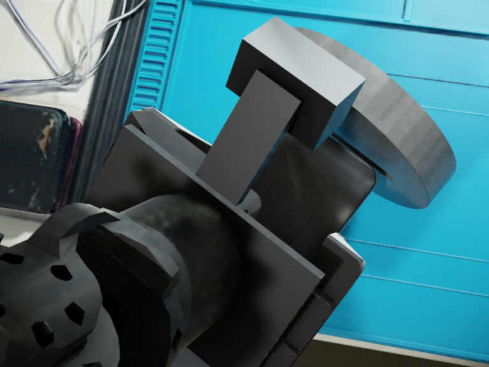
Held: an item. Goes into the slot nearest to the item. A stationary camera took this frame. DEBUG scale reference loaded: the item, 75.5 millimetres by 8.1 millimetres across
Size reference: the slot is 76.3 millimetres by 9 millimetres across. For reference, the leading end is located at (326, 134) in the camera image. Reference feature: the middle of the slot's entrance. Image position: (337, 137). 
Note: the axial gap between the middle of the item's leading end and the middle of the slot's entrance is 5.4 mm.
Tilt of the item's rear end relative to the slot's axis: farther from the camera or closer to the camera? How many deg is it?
1° farther

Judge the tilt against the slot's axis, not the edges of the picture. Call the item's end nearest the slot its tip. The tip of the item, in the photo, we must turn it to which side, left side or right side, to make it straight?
right

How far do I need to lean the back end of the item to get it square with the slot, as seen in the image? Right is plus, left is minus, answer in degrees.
-2°

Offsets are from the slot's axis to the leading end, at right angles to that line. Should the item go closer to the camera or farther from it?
Farther

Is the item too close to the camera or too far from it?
Too close

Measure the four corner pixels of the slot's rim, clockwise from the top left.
(283, 94), (393, 177), (391, 181), (284, 99)

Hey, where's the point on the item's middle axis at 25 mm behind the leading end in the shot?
(298, 170)

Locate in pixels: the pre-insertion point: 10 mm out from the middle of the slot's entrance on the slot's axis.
(325, 150)

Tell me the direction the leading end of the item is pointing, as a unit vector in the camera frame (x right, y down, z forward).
[0.62, -0.78, 0.11]

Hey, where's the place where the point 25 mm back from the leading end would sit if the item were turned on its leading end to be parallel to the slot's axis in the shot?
(297, 169)
